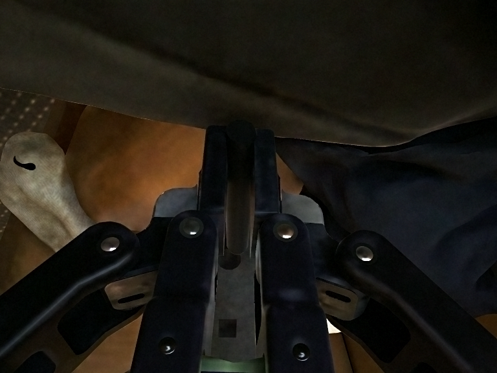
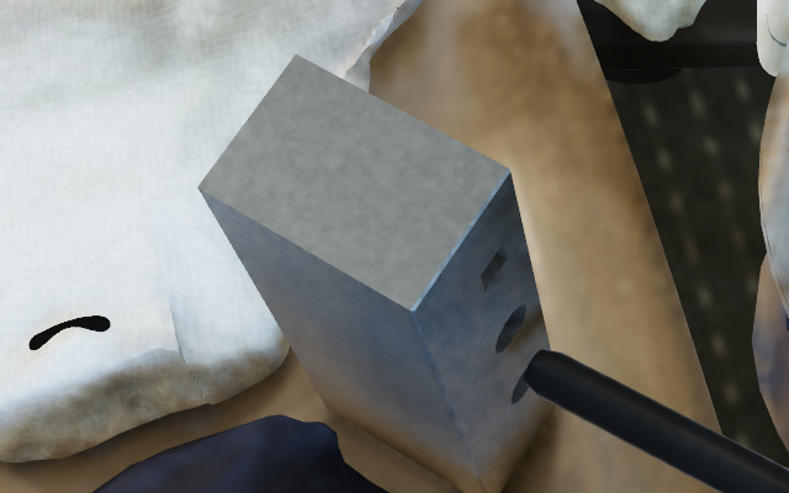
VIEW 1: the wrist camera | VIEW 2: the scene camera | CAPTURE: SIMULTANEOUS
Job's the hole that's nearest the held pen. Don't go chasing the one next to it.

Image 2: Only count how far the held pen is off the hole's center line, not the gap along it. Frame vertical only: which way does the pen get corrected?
Toward the top
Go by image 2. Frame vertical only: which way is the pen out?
Toward the bottom
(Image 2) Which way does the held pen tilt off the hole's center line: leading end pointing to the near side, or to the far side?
Far side
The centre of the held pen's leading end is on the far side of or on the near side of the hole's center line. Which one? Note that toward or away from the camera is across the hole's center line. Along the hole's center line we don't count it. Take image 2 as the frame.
Far side
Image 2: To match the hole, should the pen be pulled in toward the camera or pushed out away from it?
Pulled in
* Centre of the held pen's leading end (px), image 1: (237, 246)
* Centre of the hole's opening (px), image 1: (229, 259)
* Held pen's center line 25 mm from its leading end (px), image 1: (237, 225)
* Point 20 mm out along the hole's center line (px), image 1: (229, 239)
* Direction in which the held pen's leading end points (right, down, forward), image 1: [-0.04, 0.51, 0.86]
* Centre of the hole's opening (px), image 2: (510, 328)
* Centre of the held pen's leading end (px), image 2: (535, 366)
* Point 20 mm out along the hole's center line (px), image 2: (586, 372)
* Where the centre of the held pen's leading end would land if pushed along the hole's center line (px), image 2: (502, 347)
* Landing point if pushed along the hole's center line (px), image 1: (236, 254)
